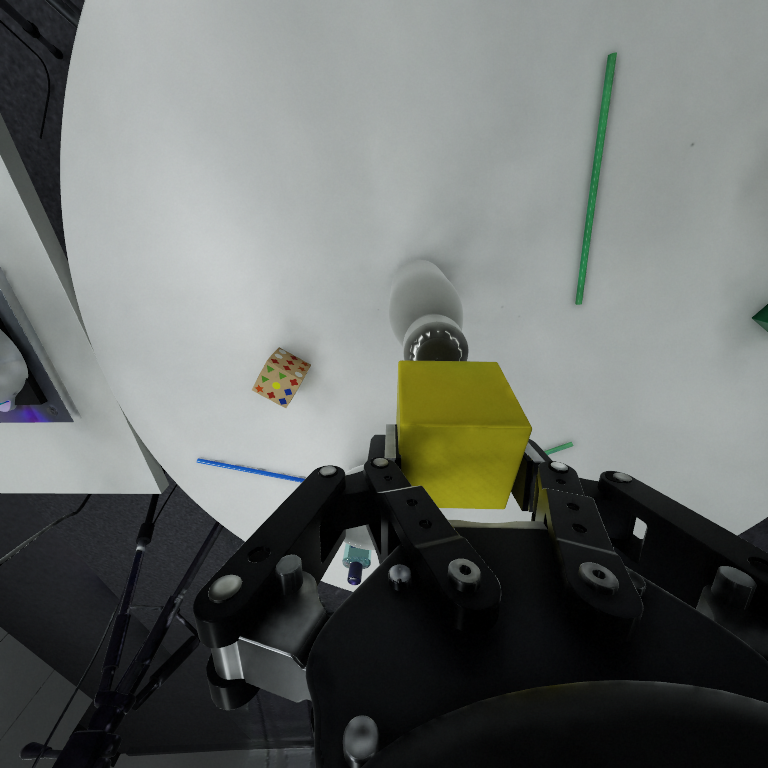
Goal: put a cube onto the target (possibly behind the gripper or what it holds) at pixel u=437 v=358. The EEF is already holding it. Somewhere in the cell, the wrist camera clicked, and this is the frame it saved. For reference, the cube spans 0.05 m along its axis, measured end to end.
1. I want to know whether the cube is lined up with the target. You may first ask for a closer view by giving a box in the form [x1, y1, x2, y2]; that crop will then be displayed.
[270, 250, 520, 500]
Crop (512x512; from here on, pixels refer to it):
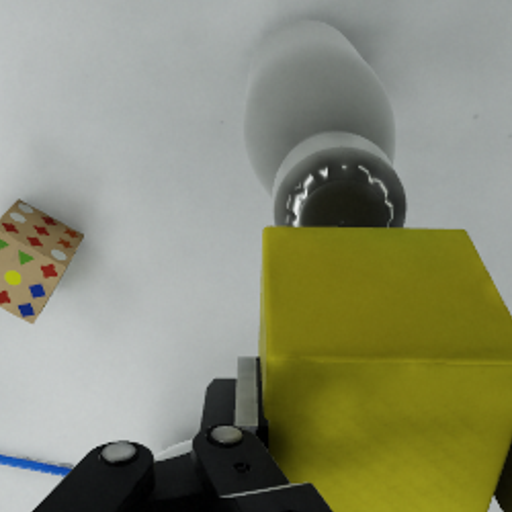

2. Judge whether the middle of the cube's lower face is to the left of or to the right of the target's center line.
left

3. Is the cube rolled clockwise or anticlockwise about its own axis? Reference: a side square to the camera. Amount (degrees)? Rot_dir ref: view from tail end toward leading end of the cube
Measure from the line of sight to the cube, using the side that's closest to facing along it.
15 degrees clockwise

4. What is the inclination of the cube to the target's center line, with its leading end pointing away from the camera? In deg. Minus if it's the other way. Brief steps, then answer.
If it were straight, the cube would be seen about 30° from end-on
It's seen about 37° from end-on
Its tail end leans 37 - 30 = 7° further from the camera, so its leading end points nearer to the camera
Answer: -7

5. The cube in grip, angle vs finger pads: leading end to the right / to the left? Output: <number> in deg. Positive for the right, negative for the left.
0

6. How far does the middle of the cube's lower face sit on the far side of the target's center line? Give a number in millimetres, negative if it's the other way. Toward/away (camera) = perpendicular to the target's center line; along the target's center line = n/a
+6.2

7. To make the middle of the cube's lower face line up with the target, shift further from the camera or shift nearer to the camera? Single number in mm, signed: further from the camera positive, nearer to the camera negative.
-6.2
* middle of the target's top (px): (342, 222)
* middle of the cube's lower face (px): (354, 306)
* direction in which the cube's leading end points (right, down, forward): [0.02, -0.55, 0.83]
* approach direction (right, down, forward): [0.04, -0.44, 0.89]
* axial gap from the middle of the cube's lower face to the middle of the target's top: 42.2 mm
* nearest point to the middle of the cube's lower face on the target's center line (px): (358, 284)
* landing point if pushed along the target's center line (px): (338, 242)
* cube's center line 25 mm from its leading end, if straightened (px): (366, 360)
